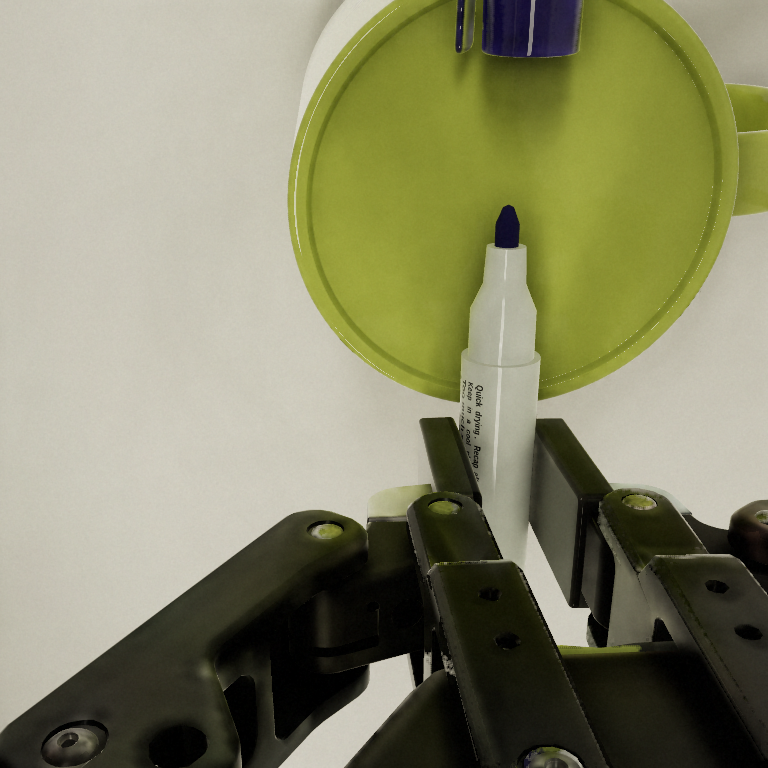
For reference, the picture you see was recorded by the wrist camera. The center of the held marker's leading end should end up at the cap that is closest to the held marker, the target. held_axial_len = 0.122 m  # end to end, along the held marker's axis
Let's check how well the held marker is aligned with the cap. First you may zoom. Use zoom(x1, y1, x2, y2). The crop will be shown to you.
zoom(308, 20, 768, 480)
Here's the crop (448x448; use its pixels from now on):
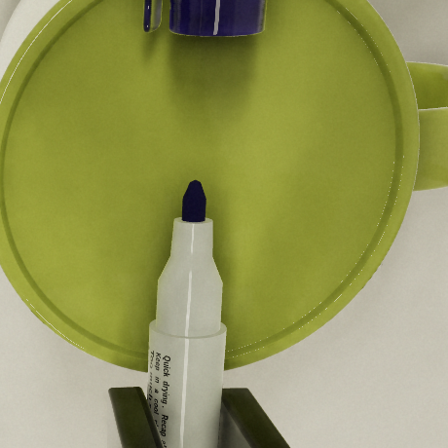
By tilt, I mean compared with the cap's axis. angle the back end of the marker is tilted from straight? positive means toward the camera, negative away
+8°
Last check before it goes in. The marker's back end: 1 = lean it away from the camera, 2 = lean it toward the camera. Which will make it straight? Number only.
1
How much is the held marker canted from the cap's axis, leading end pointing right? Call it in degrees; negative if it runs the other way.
0
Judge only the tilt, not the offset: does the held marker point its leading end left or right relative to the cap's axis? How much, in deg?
0 deg
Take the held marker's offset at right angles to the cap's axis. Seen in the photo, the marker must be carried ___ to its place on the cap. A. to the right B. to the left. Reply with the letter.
A
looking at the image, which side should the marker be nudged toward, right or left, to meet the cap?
right
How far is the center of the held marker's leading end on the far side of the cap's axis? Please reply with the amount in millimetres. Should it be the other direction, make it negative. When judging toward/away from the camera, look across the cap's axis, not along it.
4
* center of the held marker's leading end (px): (195, 179)
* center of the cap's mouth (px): (216, 31)
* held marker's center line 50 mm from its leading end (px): (182, 425)
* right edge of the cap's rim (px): (257, 31)
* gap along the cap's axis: 26 mm
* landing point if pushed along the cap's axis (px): (203, 28)
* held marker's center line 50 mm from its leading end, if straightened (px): (182, 409)
